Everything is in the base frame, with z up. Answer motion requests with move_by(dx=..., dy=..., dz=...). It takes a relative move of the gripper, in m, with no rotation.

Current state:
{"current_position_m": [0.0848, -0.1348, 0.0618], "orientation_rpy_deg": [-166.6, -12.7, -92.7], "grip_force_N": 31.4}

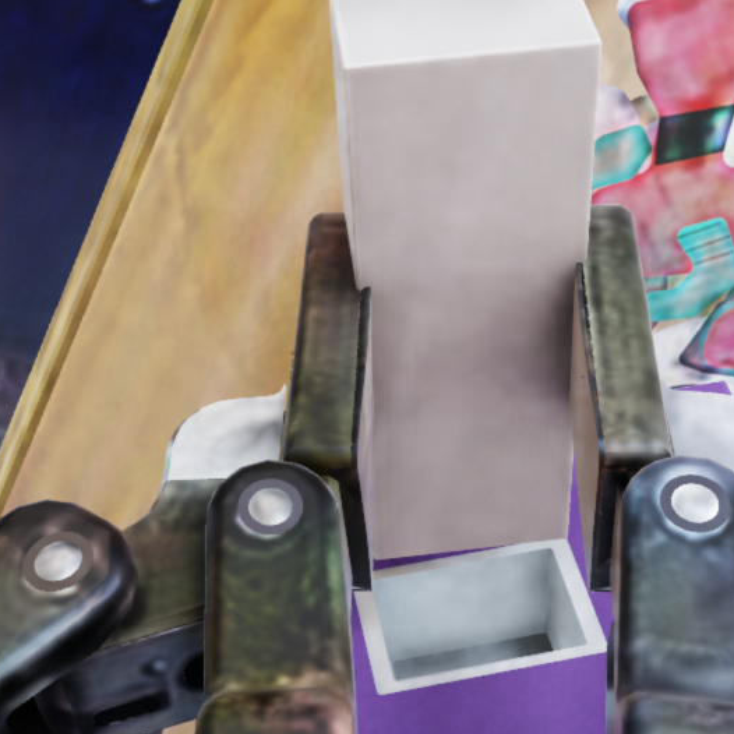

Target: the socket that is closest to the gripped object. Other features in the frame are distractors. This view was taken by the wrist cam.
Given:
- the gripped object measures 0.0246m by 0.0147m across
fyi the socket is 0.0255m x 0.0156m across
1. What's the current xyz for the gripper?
[0.0848, -0.1348, 0.0618]
